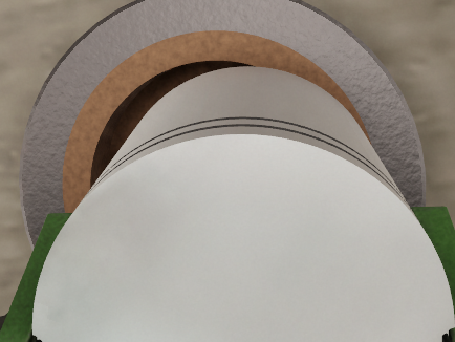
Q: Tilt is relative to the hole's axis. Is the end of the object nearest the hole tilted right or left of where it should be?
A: left

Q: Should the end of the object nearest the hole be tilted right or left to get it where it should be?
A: right

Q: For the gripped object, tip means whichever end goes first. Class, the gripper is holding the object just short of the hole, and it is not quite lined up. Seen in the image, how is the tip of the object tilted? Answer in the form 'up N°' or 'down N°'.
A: up 4°

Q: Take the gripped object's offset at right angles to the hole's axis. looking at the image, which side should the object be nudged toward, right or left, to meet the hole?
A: left

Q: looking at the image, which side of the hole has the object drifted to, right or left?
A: right
